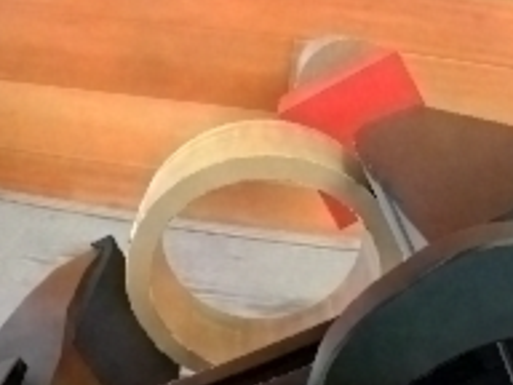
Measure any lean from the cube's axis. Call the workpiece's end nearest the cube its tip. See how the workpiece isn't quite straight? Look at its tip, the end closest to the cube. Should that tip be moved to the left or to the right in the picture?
Right
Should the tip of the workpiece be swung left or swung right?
It should be swung right.
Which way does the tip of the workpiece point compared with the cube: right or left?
Left
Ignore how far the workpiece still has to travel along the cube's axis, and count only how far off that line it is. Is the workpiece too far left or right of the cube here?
left
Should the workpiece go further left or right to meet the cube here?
right
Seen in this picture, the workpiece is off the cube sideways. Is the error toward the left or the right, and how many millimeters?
Toward the left, 20.9 mm
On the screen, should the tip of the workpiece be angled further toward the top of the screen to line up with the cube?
No
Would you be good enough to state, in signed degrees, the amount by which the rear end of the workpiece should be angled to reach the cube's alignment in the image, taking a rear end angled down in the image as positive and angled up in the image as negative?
-9.3°
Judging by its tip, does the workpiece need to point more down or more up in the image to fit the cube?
down
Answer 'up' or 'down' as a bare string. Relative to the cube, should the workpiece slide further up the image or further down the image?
up
